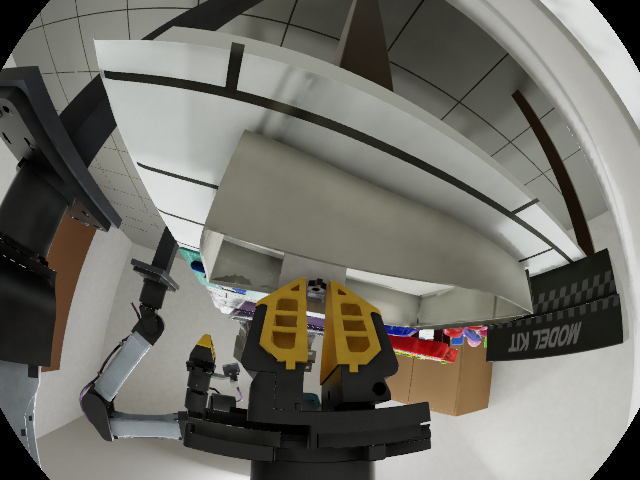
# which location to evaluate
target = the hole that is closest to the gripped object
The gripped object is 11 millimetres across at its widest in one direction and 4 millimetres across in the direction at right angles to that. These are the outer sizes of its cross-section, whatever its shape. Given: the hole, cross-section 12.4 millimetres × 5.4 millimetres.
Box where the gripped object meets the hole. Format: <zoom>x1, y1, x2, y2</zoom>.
<zoom>260, 240, 360, 340</zoom>
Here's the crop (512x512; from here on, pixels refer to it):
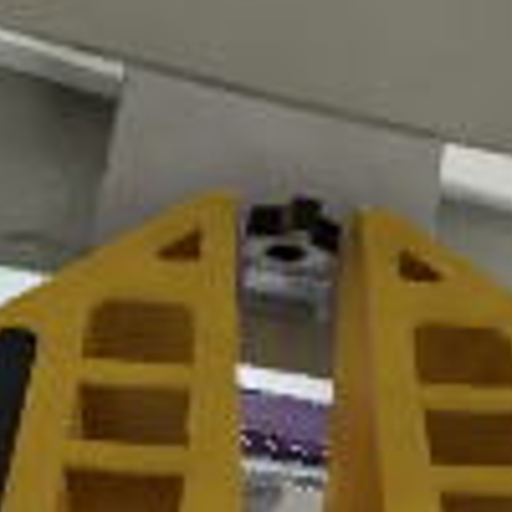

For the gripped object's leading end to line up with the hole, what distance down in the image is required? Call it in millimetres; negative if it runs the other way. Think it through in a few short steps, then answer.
Leading end at (273, 258), hole at (288, 294)
Gap along the axis ≈ 8.8 mm
Pushed straight in, it lands at (263, 271)
Its miss has a component of 22.7 px up in the image
Scale that way ≈ 7.17 px/mm
Offset = 22.7 / 7.17 = 3.2 mm
So: 3.2

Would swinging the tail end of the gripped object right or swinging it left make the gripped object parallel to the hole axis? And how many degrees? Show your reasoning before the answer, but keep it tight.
Leading end at (273, 258)
20 mm back along its center line: (300, 222)
If it were straight, that would be at (298, 223)
The difference has a component of 1.3 px right
At about 8.6 px/mm, that's 1.3 / 8.6 = 0.2 mm
Its tail end leans asin(0.2 / 20) = 1° that way, so its leading end points left
So: Left, 1°

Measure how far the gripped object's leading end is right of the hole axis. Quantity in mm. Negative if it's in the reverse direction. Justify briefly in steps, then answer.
Leading end at (273, 258), hole at (288, 294)
Gap along the axis ≈ 8.8 mm
Pushed straight in, it lands at (263, 271)
Its miss has a component of 24.8 px left
Scale that way ≈ 7.28 px/mm
Offset = 24.8 / 7.28 = 3.4 mm
So: -3.4

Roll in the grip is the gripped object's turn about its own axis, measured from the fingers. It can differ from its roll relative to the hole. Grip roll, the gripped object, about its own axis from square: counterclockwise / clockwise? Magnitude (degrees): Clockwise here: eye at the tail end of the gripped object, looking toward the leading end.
Clockwise, 7°

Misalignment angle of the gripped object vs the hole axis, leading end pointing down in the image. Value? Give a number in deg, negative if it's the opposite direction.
1

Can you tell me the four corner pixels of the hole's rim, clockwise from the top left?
(246, 266), (335, 284), (329, 322), (240, 305)

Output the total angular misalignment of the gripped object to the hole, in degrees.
1°
